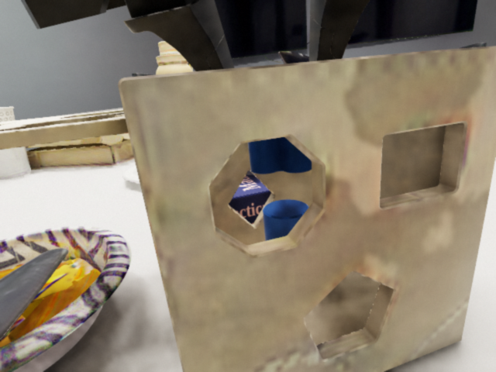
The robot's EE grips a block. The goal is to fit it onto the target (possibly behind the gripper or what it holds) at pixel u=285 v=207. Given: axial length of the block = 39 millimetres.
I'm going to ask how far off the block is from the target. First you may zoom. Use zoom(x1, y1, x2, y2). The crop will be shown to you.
zoom(220, 110, 340, 230)
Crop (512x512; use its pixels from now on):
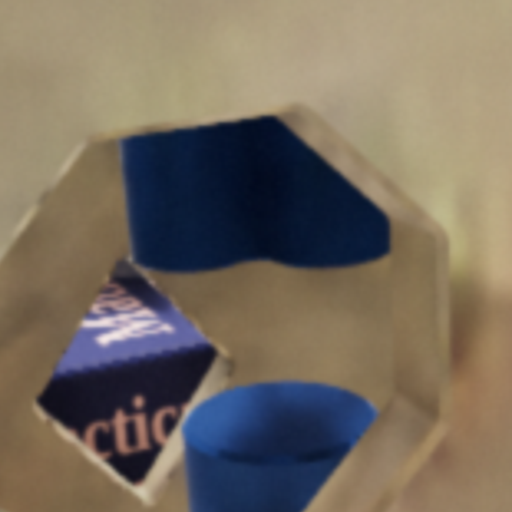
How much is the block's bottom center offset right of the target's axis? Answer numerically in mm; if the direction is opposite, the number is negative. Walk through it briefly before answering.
Bottom at [270, 233], target at [279, 415]
Gap along the axis ≈ 26.0 mm
Pushed straight on, it lands at [280, 400]
Its miss has a component of 1.1 px right
Scale that way ≈ 6.78 px/mm
Offset = 1.1 / 6.78 = 0.2 mm
Answer: 0.2
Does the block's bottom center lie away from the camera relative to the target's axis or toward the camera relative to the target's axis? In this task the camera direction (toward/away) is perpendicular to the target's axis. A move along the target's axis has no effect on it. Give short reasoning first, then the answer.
Bottom at [270, 233], target at [279, 415]
Gap along the axis ≈ 26.0 mm
Pushed straight on, it lands at [280, 400]
Its miss has a component of 15.5 px away from the camera
Scale that way ≈ 2.63 px/mm
Offset = 15.5 / 2.63 = 5.9 mm
Answer: Away
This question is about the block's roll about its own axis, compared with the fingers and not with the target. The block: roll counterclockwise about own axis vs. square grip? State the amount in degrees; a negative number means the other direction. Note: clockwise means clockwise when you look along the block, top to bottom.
-8
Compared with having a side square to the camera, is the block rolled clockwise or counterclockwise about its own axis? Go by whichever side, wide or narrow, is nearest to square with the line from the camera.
Clockwise
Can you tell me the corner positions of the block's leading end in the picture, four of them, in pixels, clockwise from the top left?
[172, 205], [403, 194], [396, 268], [118, 277]
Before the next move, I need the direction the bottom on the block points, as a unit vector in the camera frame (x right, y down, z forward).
[0.11, 0.94, 0.33]
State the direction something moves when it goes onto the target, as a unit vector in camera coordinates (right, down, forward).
[0.09, 0.94, 0.32]
